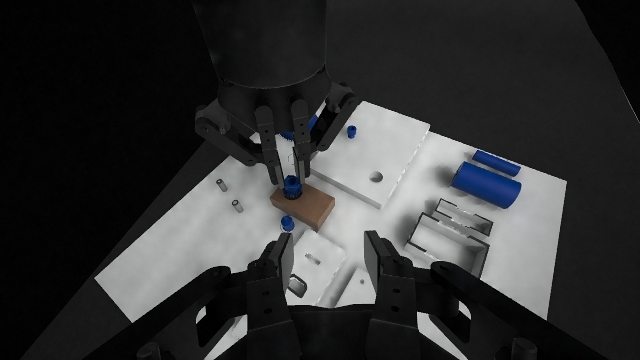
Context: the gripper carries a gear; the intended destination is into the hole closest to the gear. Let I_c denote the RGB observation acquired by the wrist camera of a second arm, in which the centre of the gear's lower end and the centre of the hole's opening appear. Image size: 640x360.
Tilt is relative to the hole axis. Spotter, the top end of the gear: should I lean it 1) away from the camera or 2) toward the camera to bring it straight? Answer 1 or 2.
1

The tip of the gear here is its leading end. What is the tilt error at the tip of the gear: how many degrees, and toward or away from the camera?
11° away from the camera
